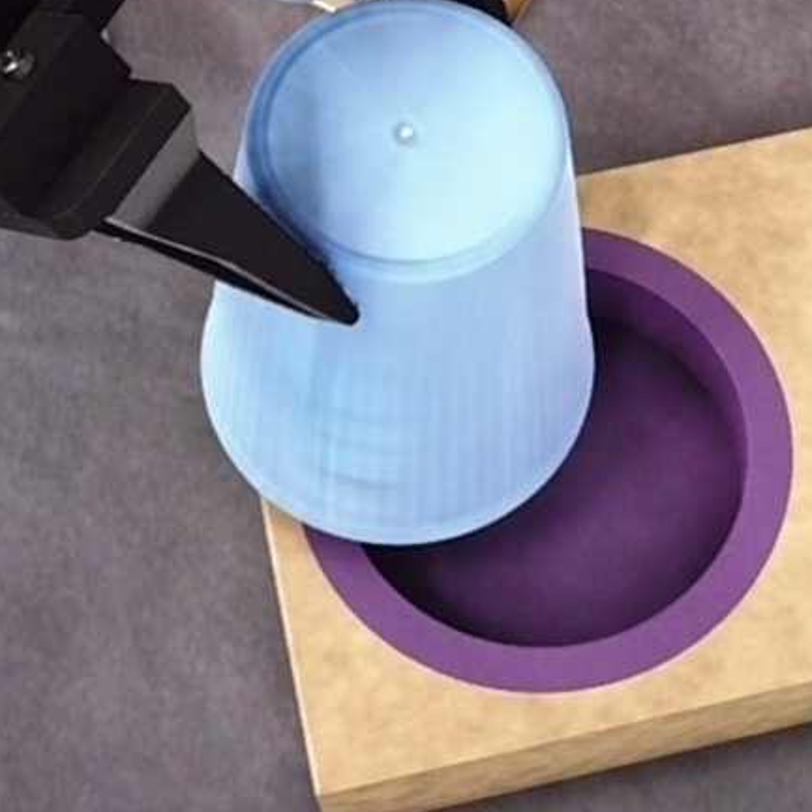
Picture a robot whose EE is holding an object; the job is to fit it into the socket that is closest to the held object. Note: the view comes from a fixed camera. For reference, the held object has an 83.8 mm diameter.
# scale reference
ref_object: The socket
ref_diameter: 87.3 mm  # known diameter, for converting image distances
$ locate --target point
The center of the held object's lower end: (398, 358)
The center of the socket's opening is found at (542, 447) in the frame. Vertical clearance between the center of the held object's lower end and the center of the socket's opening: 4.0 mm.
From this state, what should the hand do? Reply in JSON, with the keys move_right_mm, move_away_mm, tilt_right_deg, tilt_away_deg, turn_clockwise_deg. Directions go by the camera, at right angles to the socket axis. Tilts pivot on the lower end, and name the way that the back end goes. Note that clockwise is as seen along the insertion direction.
{"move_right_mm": 28.5, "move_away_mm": -22.5, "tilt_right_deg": -4, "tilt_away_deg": 2, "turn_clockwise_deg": 0}

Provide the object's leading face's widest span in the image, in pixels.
391 px

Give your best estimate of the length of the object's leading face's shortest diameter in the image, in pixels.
361 px

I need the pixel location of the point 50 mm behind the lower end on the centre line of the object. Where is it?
(401, 263)

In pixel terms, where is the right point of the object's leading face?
(591, 342)

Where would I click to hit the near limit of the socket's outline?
(566, 646)

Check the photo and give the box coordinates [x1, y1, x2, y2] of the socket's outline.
[337, 263, 748, 647]

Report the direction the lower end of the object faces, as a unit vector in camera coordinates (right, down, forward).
[-0.07, 0.42, 0.90]

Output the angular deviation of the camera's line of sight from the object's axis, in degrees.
22°

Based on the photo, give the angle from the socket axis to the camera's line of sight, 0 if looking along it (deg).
21°

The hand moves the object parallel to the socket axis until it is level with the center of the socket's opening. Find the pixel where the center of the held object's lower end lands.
(400, 365)
